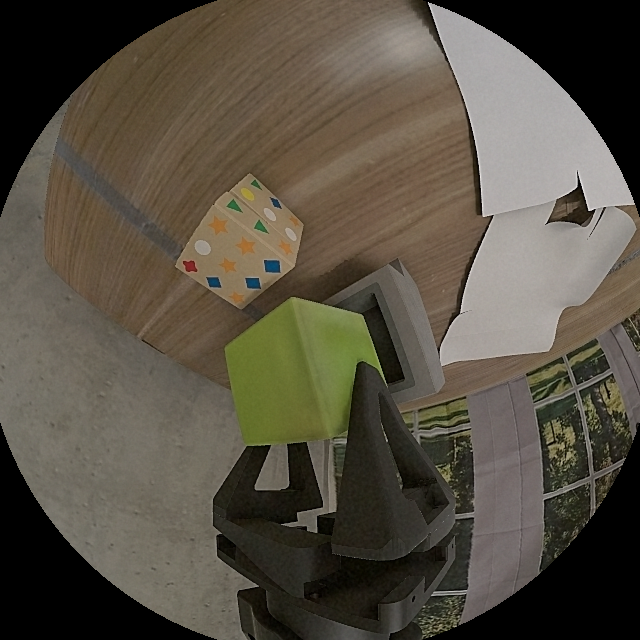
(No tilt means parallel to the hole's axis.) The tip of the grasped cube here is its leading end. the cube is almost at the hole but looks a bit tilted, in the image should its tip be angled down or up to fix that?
its tip should be angled up.

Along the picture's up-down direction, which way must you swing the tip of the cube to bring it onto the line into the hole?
Upward

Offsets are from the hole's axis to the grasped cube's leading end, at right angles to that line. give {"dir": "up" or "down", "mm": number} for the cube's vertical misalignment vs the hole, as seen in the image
{"dir": "down", "mm": 13}
